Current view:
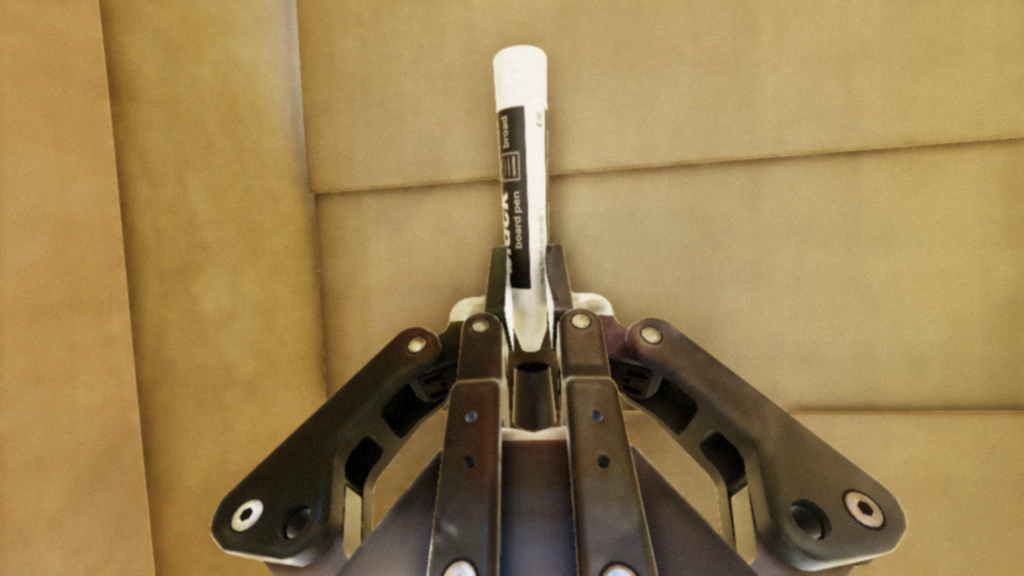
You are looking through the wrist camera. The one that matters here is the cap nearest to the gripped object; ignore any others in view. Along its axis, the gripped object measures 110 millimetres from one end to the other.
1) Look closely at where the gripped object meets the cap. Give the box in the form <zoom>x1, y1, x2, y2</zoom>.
<zoom>430, 270, 590, 430</zoom>
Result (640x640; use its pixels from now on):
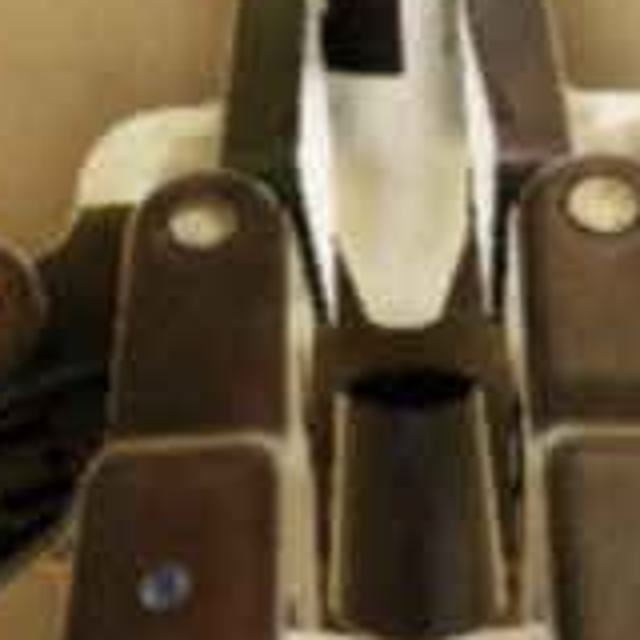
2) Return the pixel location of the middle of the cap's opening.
(409, 390)
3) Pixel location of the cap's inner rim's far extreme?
(408, 372)
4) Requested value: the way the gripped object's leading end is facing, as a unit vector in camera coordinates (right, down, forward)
[0.05, 0.97, 0.25]
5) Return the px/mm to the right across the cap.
9.5
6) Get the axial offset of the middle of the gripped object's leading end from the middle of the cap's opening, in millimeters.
7.6 mm
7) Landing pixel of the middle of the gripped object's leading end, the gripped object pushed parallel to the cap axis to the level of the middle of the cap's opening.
(406, 381)
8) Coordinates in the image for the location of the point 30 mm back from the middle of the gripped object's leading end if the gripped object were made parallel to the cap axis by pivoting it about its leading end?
(392, 33)
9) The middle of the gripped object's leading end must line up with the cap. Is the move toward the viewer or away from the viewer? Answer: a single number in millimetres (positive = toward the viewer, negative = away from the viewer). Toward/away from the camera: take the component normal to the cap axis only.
+3.6
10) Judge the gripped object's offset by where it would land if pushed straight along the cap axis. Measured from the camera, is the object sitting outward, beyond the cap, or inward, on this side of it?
Outward
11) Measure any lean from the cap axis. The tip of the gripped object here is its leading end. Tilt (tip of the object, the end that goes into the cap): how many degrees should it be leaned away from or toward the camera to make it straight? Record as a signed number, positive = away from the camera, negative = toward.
-12°
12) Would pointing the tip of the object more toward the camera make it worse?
No
